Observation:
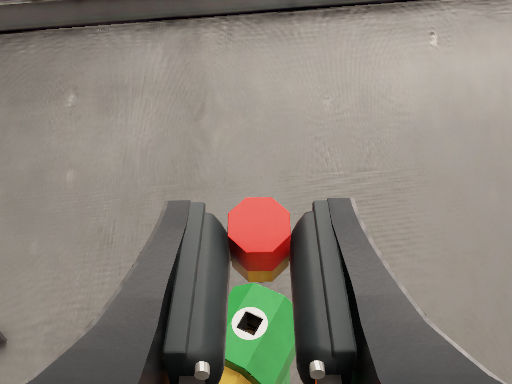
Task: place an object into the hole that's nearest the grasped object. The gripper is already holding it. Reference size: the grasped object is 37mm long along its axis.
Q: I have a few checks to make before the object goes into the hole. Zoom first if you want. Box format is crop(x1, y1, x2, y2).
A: crop(190, 210, 360, 380)
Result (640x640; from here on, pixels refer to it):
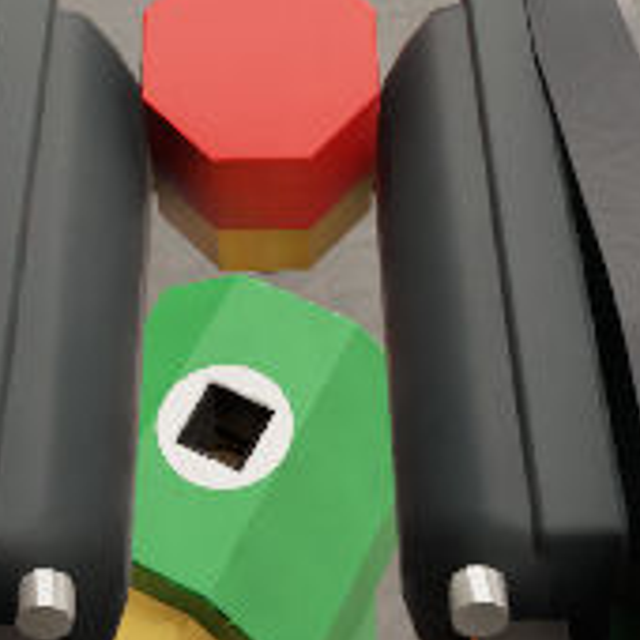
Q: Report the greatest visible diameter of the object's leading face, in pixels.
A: 55 px
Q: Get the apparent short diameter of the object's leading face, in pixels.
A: 51 px
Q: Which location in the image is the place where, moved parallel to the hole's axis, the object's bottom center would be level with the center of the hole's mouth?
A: (277, 429)
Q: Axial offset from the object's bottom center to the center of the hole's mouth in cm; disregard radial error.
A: 3.0 cm
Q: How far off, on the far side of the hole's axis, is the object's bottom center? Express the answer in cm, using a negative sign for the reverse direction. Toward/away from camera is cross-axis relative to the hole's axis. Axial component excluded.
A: -0.1
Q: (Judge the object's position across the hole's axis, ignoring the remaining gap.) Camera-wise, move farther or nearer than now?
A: Farther
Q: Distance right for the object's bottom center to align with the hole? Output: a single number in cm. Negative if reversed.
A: -0.5
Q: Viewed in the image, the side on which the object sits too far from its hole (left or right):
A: Right
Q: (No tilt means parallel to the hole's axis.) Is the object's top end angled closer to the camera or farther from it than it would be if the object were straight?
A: It's angled closer to the camera.
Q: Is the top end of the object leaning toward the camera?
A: Yes
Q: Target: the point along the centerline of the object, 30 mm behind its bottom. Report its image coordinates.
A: (261, 97)
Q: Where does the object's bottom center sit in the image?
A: (268, 254)
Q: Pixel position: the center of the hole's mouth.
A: (225, 425)
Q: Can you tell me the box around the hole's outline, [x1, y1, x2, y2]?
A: [178, 383, 271, 468]
